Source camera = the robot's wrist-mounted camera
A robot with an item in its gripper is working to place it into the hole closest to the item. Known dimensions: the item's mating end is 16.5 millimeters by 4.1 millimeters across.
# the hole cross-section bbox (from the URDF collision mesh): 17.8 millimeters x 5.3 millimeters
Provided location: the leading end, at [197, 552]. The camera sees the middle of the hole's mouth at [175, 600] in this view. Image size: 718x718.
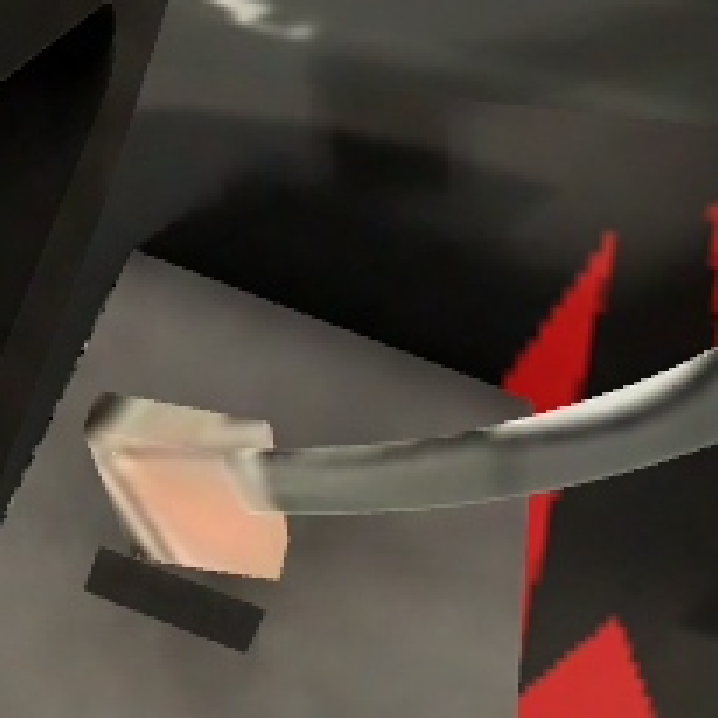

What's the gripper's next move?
Tilt the item's rear end 11 degrees right and 9 degrees away from the camera, pivoting on its leading end. Then guide it straight in.
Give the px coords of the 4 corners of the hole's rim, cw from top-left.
[99, 545], [266, 610], [254, 658], [81, 590]
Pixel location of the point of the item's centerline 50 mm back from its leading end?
[208, 172]
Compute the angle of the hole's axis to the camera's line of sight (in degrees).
36 degrees
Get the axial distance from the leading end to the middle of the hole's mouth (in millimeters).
8 mm
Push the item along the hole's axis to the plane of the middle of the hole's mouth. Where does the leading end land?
[176, 605]
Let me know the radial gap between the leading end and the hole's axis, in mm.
0 mm
